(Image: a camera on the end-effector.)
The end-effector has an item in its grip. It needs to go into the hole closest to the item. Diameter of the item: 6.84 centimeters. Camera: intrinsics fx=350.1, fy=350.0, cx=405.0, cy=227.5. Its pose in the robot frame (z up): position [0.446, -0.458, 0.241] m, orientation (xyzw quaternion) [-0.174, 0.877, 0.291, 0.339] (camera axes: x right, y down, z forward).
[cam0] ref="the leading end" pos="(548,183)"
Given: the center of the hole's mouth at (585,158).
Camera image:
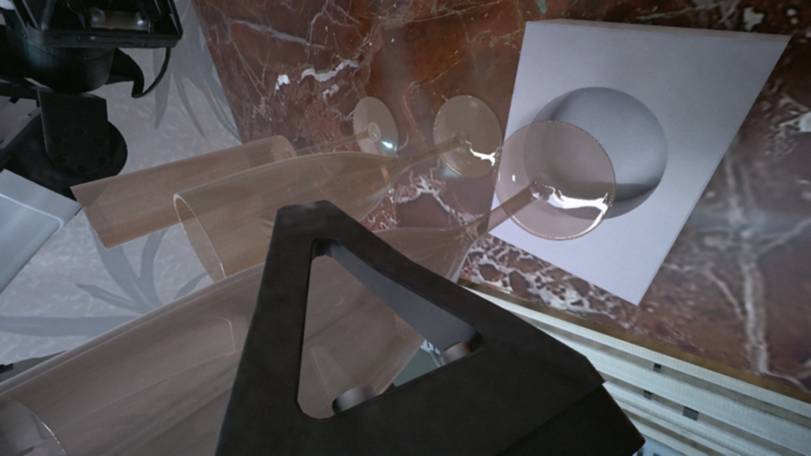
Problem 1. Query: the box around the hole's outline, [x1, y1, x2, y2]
[523, 87, 666, 219]
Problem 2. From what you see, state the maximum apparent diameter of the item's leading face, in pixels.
125
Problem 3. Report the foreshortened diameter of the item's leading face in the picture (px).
115
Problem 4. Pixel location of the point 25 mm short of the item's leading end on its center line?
(525,197)
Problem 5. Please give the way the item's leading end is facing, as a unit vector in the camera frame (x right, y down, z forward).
[0.70, -0.38, 0.60]
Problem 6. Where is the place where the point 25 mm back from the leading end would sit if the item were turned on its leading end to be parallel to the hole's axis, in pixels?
(526,198)
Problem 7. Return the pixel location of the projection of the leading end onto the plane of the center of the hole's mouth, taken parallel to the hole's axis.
(559,174)
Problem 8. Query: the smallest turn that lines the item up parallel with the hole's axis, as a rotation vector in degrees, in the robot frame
[-1, -1, 0]
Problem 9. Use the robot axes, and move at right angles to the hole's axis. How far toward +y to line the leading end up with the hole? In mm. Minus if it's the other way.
-15
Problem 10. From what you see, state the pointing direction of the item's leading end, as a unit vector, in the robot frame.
[-0.01, 0.01, -1.00]
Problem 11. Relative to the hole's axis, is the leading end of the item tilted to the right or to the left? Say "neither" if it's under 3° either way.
neither
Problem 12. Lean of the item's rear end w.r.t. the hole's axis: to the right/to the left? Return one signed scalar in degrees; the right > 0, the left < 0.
-1
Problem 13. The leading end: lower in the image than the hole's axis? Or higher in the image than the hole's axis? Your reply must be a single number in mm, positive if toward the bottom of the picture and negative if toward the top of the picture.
13
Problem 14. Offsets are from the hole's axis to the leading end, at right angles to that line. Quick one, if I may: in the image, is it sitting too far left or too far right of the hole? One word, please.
left
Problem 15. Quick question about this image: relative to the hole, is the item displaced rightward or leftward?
It's displaced leftward.
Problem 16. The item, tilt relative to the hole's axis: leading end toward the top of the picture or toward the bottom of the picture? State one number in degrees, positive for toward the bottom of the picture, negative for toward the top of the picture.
1
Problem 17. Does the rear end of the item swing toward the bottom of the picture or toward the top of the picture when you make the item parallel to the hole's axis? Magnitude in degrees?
1° down
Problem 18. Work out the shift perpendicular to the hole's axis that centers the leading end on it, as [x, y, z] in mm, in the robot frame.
[-8.8, -14.9, 0.0]
